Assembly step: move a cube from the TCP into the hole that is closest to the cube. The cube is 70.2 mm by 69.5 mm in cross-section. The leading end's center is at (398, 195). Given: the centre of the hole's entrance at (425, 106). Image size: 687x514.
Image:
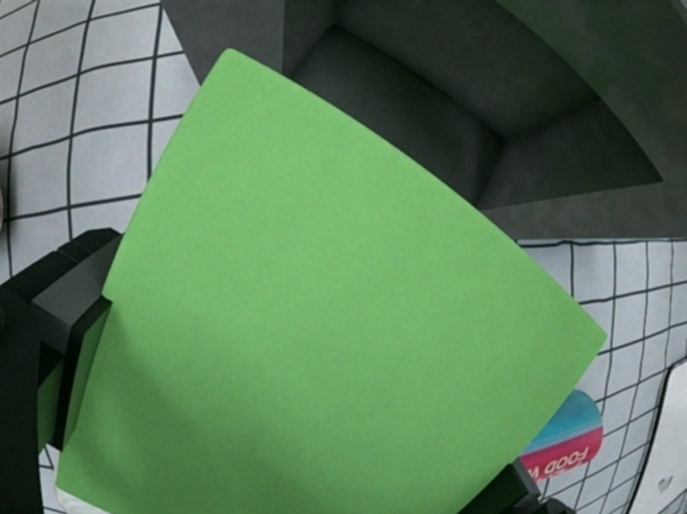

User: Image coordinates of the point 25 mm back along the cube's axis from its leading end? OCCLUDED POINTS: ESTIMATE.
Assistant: (334, 296)

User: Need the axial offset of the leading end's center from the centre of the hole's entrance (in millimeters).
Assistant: 21.5

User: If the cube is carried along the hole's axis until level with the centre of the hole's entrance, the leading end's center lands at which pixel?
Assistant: (443, 117)

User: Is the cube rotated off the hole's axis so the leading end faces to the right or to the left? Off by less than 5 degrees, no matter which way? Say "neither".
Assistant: neither

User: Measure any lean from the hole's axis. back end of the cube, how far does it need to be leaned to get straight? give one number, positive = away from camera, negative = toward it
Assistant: -10.8°

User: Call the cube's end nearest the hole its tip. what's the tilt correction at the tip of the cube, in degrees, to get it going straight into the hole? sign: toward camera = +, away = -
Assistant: -10.8°

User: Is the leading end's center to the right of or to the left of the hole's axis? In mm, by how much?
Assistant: 4.6 mm right

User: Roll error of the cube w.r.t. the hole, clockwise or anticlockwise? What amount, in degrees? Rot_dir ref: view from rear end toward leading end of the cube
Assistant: 8.3 degrees clockwise

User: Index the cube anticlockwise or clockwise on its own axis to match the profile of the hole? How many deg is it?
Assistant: 8.3 degrees anticlockwise
